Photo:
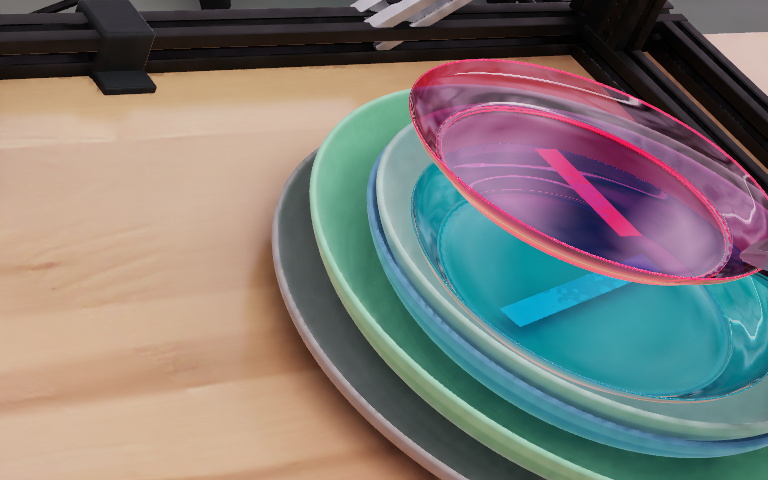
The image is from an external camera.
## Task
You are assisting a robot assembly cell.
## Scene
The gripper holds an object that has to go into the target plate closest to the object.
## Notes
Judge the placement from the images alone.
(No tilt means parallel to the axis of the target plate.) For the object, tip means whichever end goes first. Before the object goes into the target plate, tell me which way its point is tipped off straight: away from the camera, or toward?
Toward
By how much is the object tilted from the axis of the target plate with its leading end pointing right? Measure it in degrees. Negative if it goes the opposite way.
2
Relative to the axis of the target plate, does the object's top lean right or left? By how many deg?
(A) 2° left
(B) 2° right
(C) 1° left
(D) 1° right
A
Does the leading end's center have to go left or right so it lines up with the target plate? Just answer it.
right
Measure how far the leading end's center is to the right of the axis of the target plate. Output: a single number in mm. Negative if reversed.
-22.0
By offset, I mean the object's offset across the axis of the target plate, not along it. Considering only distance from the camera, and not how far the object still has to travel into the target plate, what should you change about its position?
Move it closer to the camera
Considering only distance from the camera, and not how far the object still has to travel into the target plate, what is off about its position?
It is too far from the camera
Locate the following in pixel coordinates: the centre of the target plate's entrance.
(615,253)
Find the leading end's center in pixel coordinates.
(583,192)
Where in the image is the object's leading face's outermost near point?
(547,256)
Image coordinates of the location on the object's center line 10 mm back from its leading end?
(593,171)
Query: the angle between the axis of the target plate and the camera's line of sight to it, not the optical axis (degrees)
60
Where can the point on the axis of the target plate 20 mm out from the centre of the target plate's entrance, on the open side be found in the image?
(636,213)
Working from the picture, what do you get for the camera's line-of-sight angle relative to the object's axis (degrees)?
65
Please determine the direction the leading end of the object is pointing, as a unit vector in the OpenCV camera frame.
[-0.33, 0.82, 0.47]
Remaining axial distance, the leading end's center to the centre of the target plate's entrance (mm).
7.6 mm
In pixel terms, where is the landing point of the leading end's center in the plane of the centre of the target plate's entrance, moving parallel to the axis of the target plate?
(576,207)
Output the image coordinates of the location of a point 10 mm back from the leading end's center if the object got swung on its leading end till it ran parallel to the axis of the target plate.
(593,172)
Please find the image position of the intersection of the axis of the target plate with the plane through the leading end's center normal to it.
(623,238)
